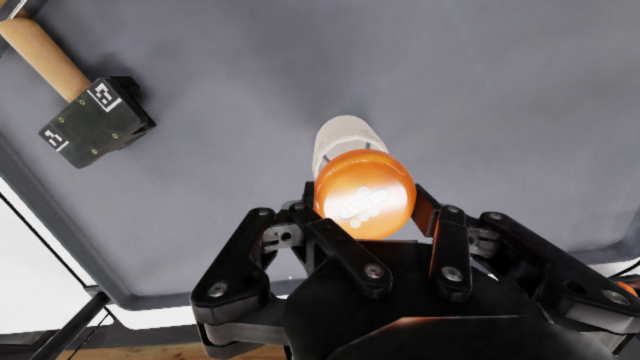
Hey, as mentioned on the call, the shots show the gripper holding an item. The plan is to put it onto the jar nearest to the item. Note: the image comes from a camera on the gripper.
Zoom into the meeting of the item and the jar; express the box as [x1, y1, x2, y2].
[280, 130, 440, 290]
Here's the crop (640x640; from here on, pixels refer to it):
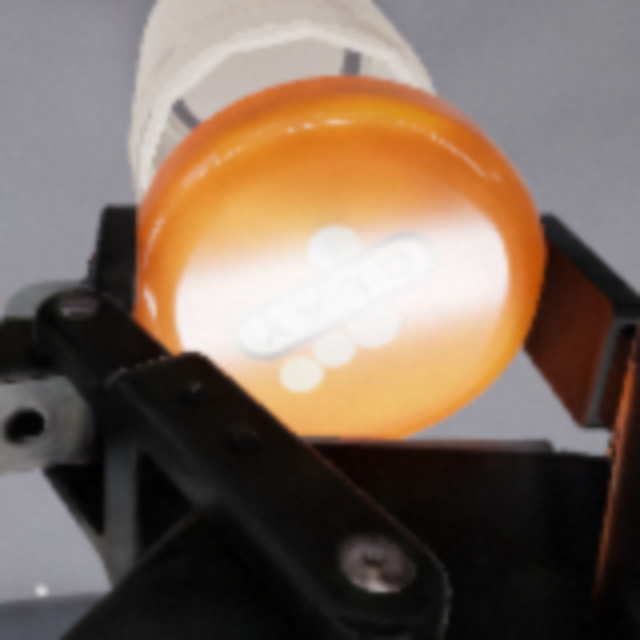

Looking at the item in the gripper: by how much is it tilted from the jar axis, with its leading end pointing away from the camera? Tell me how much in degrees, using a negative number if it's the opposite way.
-1

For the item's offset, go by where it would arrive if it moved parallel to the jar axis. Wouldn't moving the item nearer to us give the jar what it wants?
Yes

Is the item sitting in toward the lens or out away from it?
out
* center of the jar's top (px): (293, 179)
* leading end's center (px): (325, 259)
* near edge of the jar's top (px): (251, 36)
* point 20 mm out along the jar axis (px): (305, 223)
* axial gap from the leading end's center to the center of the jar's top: 26.7 mm
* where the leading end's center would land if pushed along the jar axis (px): (306, 196)
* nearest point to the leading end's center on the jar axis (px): (310, 239)
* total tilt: 1°
